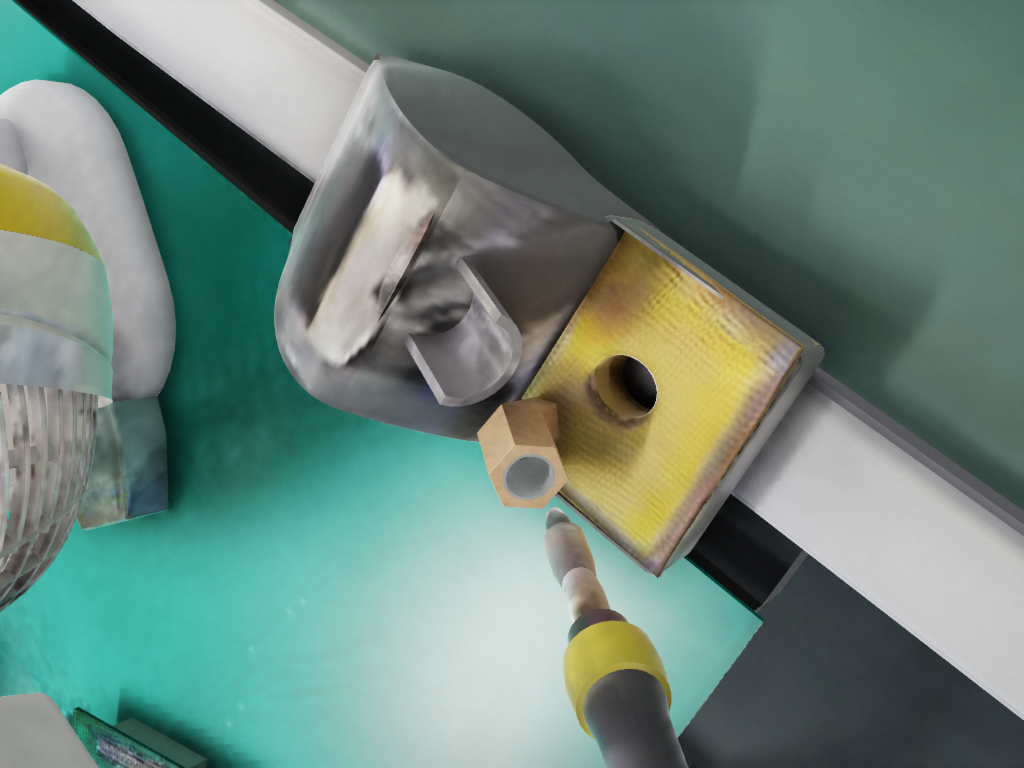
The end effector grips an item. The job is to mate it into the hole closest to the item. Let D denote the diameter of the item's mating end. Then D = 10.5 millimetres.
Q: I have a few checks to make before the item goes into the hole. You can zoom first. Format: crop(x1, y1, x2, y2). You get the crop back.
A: crop(400, 370, 630, 600)
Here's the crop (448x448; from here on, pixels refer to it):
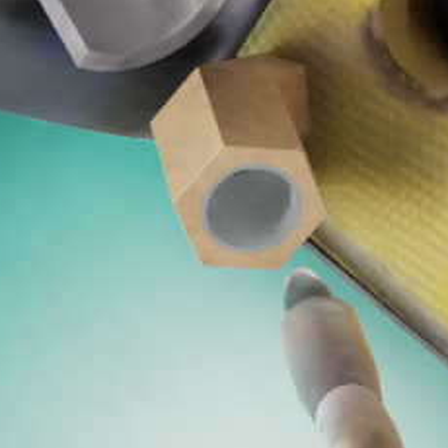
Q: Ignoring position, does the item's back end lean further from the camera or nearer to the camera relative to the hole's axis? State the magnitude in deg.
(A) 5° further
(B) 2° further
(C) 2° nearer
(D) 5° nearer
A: D
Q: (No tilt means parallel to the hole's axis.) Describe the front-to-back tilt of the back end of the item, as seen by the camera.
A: Leaning toward the camera
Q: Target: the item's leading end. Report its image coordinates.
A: (298, 275)
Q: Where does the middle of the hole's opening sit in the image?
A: (251, 209)
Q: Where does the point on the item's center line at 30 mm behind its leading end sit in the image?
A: (339, 386)
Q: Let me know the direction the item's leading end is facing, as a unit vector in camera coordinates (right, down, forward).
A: [-0.13, -0.35, 0.93]
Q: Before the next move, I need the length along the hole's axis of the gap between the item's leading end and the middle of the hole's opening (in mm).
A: 19.7 mm
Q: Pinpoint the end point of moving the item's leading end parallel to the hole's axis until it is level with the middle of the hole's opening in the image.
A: (272, 201)
